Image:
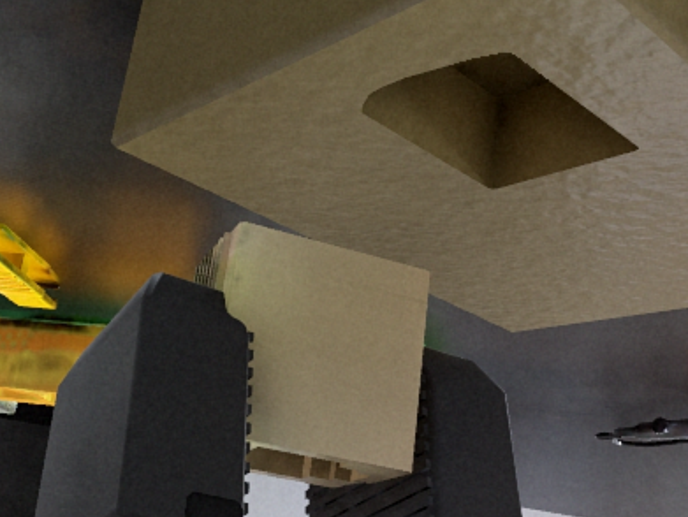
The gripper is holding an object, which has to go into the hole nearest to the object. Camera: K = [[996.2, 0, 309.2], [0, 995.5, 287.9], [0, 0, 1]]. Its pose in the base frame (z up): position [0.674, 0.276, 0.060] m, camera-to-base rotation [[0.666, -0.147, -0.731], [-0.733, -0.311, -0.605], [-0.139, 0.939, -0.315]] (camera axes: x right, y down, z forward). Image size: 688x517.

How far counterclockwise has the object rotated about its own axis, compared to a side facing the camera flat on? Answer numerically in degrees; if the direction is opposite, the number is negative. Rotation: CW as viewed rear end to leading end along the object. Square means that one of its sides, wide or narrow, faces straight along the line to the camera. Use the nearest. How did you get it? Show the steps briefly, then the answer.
Across its leading end, its midline runs from (210, 247) to (395, 294)
Square to the camera, that would run from (207, 258) to (404, 285)
So it's rolled about 18° clockwise
Final answer: -18
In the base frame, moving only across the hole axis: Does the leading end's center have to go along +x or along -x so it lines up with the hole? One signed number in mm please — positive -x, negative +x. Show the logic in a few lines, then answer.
Move right ≈ 13.6 mm, along [0.70, -0.72, 0.00]
Move farther from the camera ≈ -3.9 mm, along [-0.72, -0.70, 0.00]
x: 13.6 × 0.7 + -3.9 × -0.72 = 12.3 mm
Final answer: -12.3
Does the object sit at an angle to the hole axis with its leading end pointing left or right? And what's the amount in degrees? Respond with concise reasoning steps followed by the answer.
Leading end at (306, 271)
10 mm back along its center line: (289, 390)
If it were straight, that would be at (288, 390)
The difference has a component of 1.9 px right
At about 12.73 px/mm, that's 1.9 / 12.73 = 0.1 mm
Its rear end leans asin(0.1 / 10) = 1° that way, so its leading end points left
Final answer: Left, 1°
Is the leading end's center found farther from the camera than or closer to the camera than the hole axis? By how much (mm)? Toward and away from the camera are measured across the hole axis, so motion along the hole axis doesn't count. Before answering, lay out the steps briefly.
Leading end at (306, 271), hole at (493, 126)
Gap along the axis ≈ 12.9 mm
Pushed straight in, it lands at (327, 130)
Its miss has a component of 22.6 px farther from the camera
Scale that way ≈ 5.73 px/mm
Offset = 22.6 / 5.73 = 3.9 mm
Final answer: Farther, 3.9 mm
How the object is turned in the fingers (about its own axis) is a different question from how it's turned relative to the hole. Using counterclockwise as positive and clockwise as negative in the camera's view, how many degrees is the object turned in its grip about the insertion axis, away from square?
+9°
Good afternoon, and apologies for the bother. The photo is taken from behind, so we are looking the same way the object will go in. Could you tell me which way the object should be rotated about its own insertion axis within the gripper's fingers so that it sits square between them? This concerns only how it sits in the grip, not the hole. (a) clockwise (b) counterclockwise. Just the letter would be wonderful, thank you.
a
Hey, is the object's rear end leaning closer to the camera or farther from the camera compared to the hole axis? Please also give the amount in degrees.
Closer, 1°
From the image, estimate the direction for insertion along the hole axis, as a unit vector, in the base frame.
[0.00, 0.00, -1.00]
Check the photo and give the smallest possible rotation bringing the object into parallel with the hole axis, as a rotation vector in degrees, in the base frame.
[0, -2, 0]
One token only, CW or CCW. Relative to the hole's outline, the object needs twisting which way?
CW
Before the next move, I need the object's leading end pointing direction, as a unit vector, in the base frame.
[-0.03, -0.01, -1.00]
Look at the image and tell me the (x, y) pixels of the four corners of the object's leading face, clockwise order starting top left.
(234, 218), (432, 271), (364, 314), (189, 271)
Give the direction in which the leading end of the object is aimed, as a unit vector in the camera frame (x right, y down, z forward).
[0.12, -0.93, 0.34]
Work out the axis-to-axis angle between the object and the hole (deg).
2°
